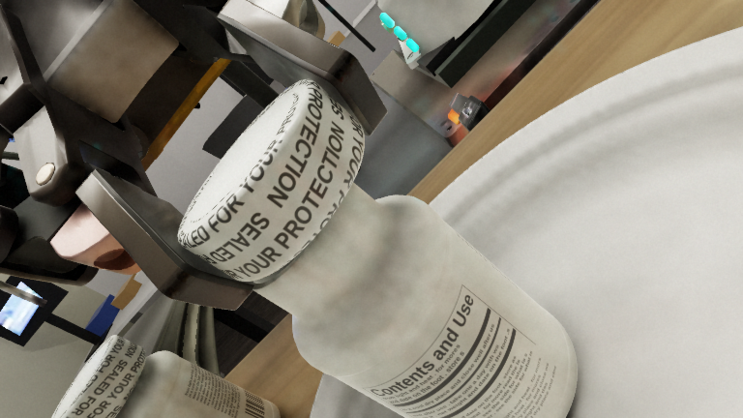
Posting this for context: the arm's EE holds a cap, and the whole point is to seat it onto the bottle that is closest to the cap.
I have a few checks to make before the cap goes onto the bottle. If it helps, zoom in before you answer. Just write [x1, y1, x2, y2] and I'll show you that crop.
[220, 70, 490, 340]
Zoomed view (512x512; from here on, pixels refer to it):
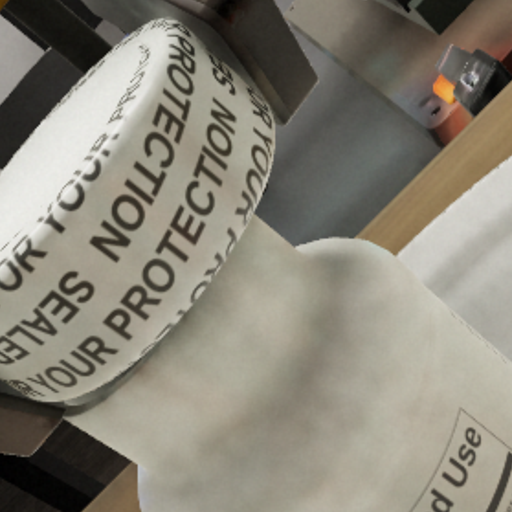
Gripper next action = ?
Shift the cap 5 mm toward the bottom of the picture and 7 mm away from the viewer. Then push it straight on.
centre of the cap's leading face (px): (155, 250)
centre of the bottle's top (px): (137, 295)
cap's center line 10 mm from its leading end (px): (81, 194)
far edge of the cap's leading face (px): (115, 225)
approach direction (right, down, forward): [0.71, 0.58, 0.41]
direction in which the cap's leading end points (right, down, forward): [0.69, 0.58, 0.43]
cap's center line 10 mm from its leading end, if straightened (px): (80, 194)
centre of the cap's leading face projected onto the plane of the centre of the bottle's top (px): (180, 269)
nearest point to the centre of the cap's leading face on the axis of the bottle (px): (113, 278)
